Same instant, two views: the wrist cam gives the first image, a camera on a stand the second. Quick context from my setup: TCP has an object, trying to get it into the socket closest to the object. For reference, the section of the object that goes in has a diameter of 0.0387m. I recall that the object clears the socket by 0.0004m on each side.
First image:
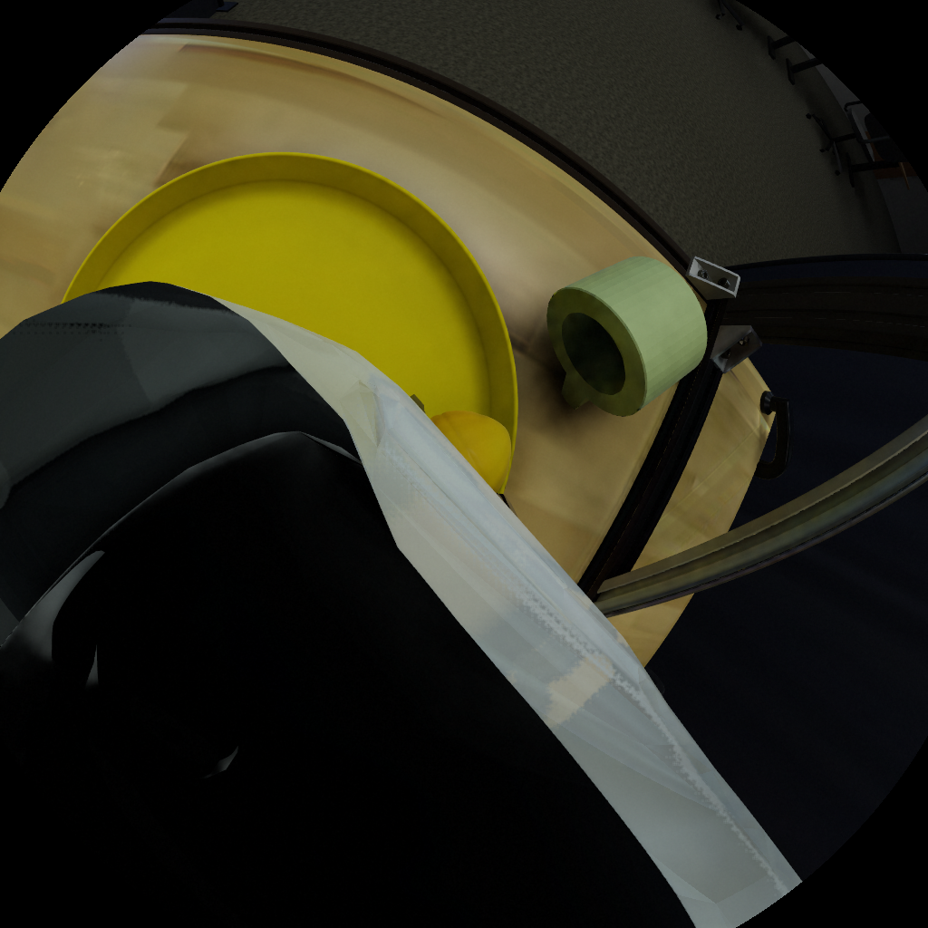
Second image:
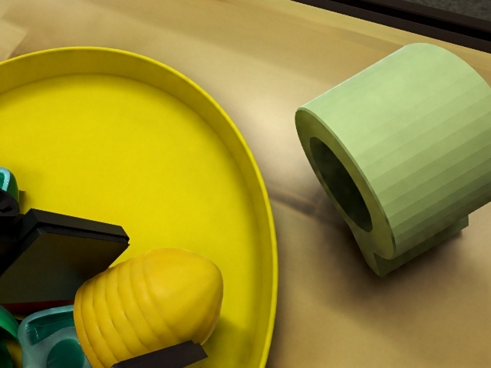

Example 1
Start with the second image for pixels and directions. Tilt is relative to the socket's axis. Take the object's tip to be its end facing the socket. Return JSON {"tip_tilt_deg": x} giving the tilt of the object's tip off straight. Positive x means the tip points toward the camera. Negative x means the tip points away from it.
{"tip_tilt_deg": 4.0}
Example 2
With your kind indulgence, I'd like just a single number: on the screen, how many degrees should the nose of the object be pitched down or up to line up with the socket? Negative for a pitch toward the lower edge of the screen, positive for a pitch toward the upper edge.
-1.5°
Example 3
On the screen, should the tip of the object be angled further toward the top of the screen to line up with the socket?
No
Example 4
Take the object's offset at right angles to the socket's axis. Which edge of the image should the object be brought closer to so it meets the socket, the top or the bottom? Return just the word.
top
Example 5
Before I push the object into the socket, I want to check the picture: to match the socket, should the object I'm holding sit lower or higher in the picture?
higher
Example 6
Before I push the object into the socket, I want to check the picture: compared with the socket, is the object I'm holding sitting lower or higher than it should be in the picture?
lower
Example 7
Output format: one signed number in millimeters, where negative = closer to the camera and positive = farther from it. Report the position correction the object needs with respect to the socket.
7
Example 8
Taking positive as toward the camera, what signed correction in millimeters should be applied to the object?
-7 mm
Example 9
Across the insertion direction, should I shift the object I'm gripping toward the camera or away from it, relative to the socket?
I should shift it away from the camera.
